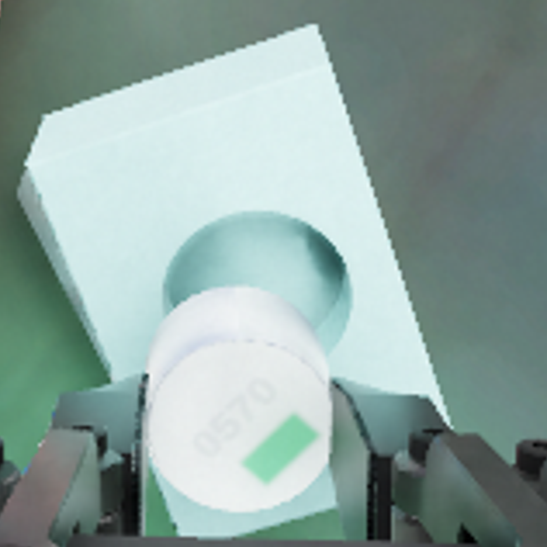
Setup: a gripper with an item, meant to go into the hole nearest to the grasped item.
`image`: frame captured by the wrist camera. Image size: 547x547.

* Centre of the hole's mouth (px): x=256, y=299
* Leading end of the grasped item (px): x=235, y=369
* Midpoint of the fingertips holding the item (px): x=234, y=391
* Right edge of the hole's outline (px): x=352, y=293
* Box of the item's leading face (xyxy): [145, 284, 325, 451]
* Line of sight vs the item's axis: 25°
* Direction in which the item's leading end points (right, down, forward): [0.02, -0.25, 0.97]
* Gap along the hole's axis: 7 mm
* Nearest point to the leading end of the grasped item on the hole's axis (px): x=258, y=316
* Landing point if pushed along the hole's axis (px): x=234, y=351
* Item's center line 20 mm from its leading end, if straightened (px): x=238, y=427

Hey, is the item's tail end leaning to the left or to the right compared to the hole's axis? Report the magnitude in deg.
Right, 1°

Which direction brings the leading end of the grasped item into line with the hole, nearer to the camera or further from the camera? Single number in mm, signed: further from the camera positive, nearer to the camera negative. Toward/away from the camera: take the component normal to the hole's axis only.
-10

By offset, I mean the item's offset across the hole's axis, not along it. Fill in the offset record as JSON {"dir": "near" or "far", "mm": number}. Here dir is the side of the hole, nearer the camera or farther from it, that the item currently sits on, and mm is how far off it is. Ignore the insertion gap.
{"dir": "far", "mm": 10}

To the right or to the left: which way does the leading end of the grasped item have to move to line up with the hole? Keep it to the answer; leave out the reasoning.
Right

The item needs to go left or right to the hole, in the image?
Right
